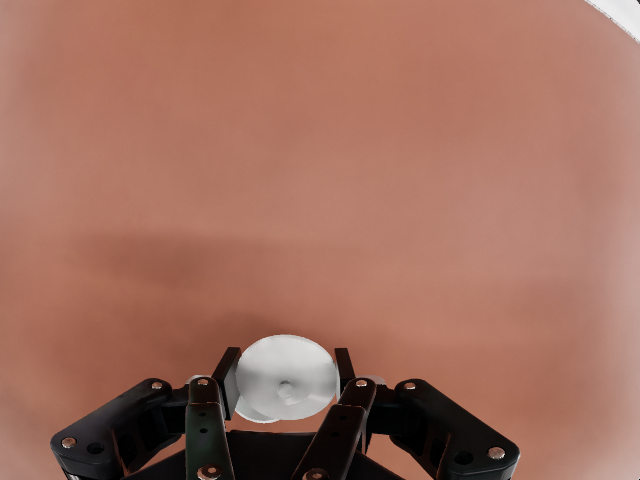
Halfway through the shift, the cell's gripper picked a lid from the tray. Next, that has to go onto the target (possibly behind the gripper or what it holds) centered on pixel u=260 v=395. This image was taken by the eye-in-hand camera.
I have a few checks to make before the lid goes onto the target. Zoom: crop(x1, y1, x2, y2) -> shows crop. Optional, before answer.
crop(150, 250, 380, 480)
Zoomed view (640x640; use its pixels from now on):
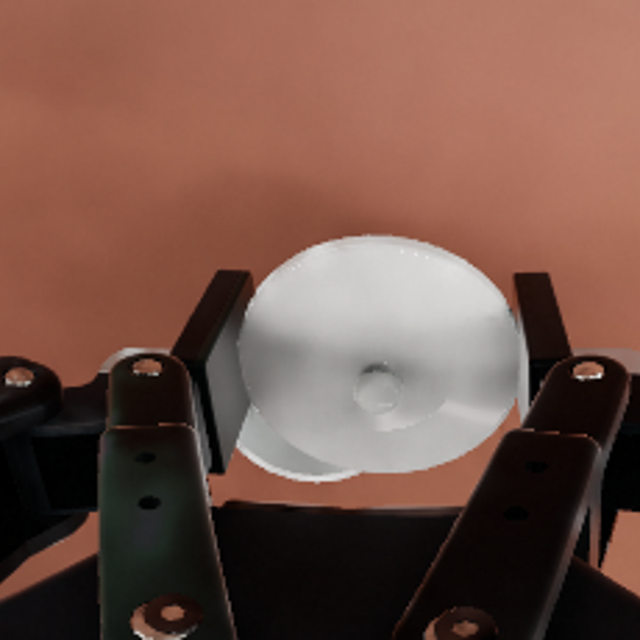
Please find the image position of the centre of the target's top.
x=306, y=405
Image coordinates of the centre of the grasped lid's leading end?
x=380, y=356
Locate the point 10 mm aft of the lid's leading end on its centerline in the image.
x=378, y=388
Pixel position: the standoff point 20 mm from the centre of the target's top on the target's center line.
x=294, y=451
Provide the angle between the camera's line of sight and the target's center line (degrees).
31°
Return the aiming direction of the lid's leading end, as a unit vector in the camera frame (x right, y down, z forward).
[-0.06, -0.15, 0.99]
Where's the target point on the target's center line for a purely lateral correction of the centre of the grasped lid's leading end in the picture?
x=287, y=474
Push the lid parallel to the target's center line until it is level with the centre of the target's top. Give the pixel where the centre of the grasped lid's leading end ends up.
x=388, y=298
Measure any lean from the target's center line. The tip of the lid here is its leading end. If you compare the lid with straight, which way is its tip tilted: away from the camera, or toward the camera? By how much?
Toward the camera, 8 degrees
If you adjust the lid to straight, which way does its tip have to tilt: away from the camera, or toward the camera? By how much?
Away from the camera, 8 degrees
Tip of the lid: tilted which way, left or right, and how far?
3° to the left
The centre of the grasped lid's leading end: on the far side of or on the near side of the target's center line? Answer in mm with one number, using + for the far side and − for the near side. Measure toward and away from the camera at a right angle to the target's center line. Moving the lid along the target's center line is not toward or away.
-31
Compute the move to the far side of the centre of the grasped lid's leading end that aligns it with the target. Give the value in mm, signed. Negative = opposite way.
31
